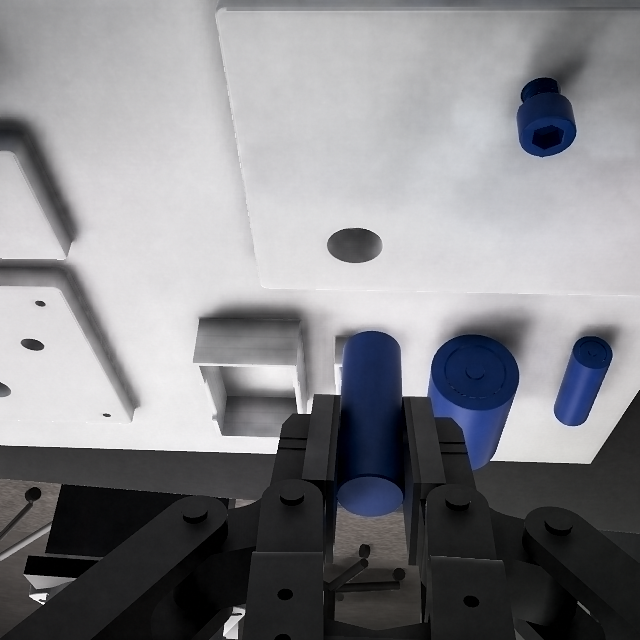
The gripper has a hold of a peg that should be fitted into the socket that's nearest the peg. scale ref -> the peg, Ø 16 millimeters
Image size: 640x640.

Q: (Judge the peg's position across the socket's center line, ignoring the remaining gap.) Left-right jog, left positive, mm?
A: 5.5 mm
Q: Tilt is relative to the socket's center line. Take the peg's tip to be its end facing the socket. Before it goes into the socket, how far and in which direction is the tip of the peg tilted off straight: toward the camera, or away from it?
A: 16° away from the camera
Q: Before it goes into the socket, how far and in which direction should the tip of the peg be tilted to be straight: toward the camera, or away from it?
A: 16° toward the camera
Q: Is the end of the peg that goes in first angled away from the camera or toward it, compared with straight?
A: away
